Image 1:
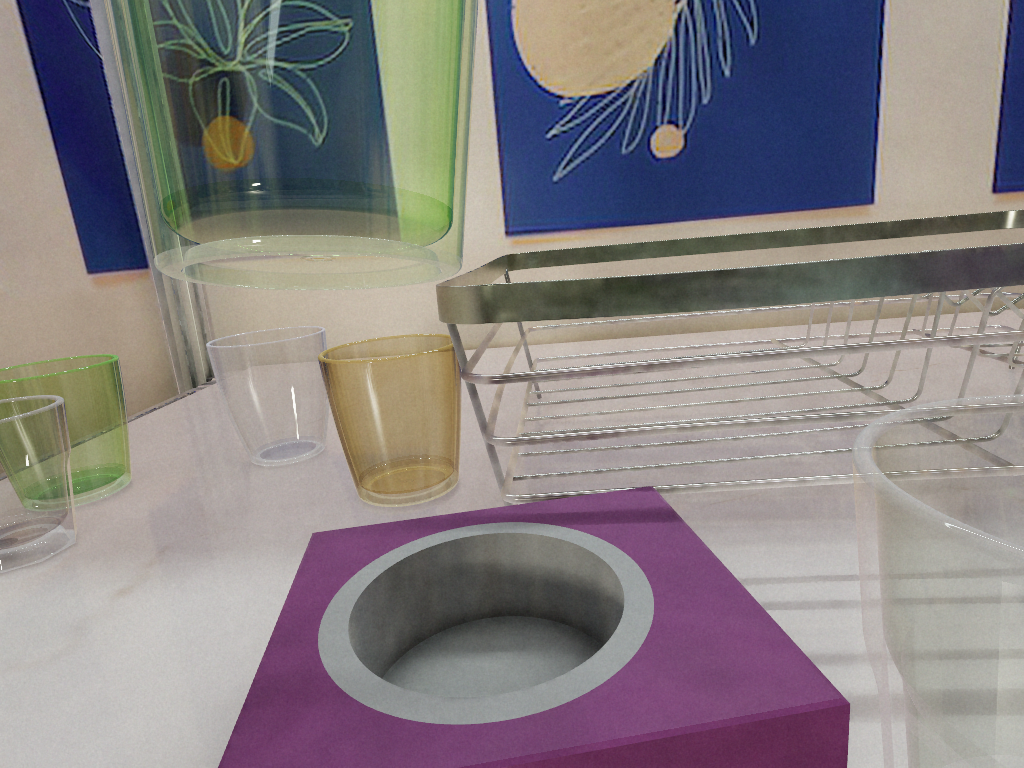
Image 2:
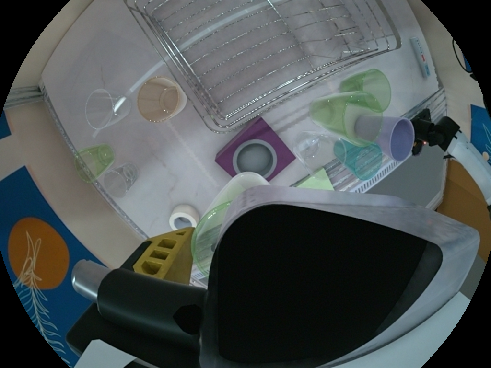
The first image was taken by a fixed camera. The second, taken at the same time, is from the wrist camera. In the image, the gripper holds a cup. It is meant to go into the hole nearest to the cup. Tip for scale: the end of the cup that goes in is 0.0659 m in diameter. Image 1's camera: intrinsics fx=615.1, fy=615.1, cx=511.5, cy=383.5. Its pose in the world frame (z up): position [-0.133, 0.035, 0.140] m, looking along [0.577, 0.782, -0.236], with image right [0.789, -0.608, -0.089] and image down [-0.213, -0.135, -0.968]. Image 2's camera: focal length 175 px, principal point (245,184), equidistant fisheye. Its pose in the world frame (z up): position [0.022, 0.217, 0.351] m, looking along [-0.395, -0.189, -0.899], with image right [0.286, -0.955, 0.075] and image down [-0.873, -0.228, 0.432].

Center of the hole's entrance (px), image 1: (486,597)
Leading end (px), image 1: (319,275)
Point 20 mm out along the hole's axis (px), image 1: (478,523)
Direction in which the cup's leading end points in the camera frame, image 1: [0.04, 1.00, 0.05]
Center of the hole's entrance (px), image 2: (255,161)
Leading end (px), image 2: (248,192)
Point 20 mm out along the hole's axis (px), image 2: (256,164)
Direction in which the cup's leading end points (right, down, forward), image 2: [0.00, -0.26, 0.96]
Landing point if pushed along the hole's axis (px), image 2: (244,171)
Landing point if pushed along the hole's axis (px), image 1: (374,615)
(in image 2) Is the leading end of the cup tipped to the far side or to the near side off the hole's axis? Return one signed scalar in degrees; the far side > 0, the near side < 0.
11
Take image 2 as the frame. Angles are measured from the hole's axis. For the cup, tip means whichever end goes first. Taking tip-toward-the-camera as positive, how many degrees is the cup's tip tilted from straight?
-11 degrees
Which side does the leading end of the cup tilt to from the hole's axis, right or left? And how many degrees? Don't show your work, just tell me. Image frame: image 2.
Right, 1°
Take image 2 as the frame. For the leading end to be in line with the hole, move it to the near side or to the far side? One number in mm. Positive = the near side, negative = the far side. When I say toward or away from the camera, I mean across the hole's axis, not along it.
13.1
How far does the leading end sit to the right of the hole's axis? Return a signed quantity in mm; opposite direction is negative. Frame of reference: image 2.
-24.1
